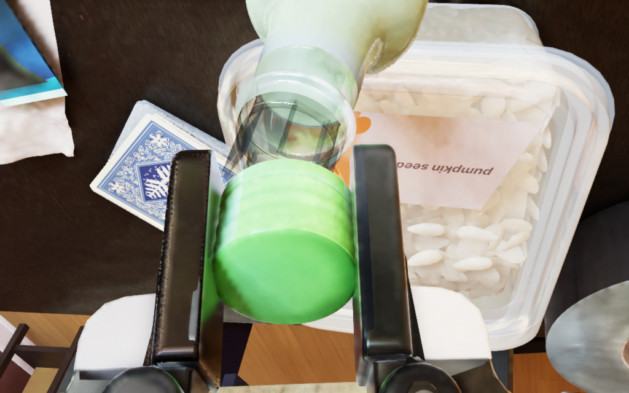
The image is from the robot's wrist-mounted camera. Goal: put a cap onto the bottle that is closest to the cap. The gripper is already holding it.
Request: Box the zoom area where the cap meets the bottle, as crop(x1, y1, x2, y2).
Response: crop(160, 70, 420, 330)
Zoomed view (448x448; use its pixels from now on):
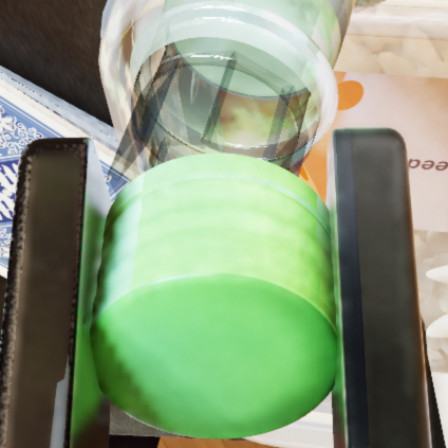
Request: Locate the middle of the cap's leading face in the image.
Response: [220, 241]
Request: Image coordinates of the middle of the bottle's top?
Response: [197, 198]
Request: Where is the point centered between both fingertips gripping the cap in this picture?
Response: [217, 183]
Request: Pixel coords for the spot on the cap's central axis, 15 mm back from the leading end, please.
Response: [215, 344]
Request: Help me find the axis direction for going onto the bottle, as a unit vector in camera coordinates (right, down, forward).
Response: [0.20, -0.74, 0.64]
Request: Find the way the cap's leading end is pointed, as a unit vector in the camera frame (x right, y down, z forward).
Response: [0.00, -0.67, 0.74]
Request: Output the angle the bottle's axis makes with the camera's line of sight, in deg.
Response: 50°
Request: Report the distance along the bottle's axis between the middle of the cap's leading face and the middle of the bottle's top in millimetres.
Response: 3 mm
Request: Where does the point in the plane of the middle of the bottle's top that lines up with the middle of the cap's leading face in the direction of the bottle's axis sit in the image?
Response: [226, 221]
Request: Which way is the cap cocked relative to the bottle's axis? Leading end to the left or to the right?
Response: Left
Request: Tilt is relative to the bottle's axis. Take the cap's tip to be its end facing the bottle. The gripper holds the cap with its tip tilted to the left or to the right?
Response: The tip is tilted to the left.
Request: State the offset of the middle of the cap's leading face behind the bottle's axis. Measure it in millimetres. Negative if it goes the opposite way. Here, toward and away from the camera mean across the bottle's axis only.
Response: 2
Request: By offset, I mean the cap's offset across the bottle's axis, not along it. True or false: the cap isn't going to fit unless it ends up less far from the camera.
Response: True
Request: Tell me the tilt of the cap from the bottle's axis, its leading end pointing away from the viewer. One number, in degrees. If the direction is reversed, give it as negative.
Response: 10
